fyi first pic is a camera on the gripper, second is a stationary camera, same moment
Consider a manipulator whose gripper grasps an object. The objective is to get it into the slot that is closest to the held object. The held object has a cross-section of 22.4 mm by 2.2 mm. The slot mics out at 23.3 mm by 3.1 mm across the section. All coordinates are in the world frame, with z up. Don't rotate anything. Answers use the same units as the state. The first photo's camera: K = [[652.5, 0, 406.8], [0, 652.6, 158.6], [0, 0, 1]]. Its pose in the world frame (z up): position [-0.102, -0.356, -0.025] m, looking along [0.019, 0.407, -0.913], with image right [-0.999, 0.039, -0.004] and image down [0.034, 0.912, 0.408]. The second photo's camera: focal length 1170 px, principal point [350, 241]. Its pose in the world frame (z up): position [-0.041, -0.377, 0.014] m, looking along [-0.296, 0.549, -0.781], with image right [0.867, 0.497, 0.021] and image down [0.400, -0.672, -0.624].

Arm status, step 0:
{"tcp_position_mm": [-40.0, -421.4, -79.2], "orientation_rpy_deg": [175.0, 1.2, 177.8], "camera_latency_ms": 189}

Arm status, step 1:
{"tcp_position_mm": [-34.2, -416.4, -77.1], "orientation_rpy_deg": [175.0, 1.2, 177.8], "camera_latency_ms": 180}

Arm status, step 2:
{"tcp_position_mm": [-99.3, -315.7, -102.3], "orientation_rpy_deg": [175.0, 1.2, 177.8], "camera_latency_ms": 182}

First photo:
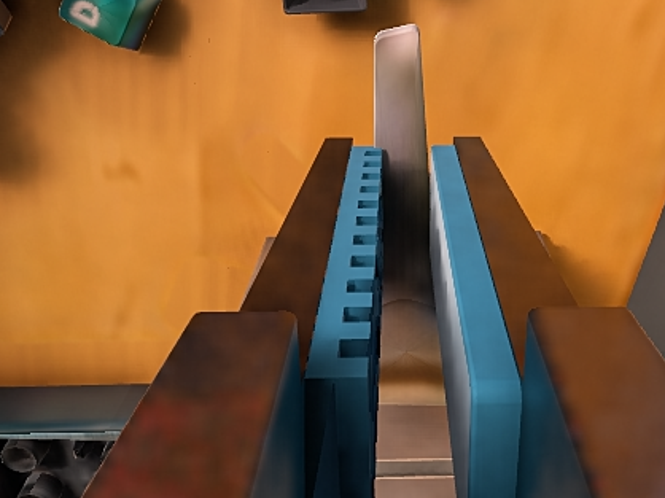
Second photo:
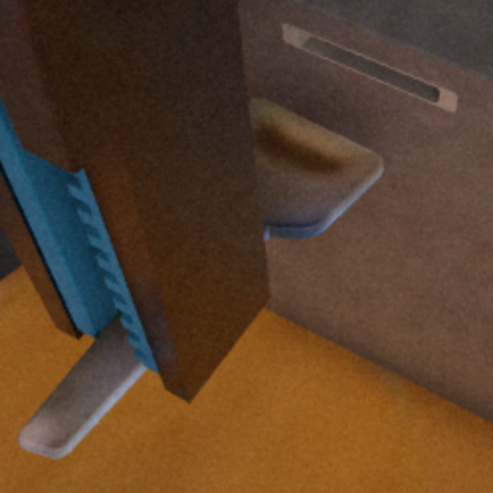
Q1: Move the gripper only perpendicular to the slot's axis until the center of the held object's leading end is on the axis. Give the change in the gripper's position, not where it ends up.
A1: [0.3, 0.0, 1.5]
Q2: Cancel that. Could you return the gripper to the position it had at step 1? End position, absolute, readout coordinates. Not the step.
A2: [-34.2, -416.4, -77.1]
